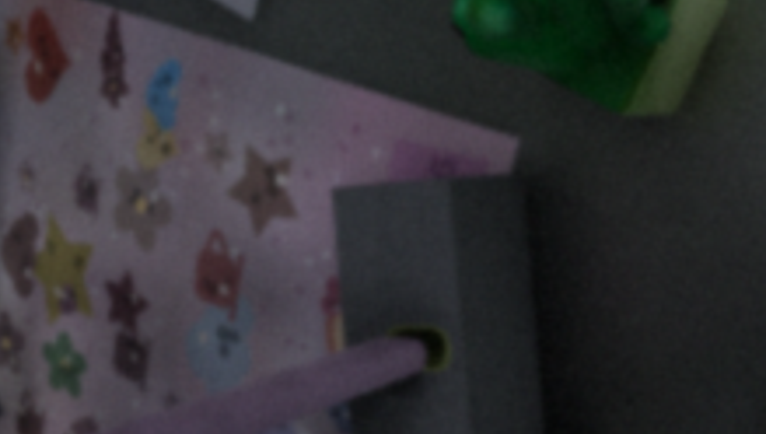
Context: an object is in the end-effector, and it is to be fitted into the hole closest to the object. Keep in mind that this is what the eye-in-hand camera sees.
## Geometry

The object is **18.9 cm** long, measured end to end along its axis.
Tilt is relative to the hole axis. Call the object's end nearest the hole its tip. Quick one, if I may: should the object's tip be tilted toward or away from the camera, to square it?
Away
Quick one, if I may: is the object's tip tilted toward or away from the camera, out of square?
Toward
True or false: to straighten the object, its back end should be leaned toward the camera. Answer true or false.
true
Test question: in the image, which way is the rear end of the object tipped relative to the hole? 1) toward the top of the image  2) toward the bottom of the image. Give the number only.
2
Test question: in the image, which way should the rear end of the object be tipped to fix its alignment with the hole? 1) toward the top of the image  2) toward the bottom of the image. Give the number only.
1
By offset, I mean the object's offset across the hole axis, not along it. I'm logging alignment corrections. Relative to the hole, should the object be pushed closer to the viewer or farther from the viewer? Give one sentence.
It should be pushed closer to the viewer.
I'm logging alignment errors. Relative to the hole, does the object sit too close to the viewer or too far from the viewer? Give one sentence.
It sits too far from the viewer.
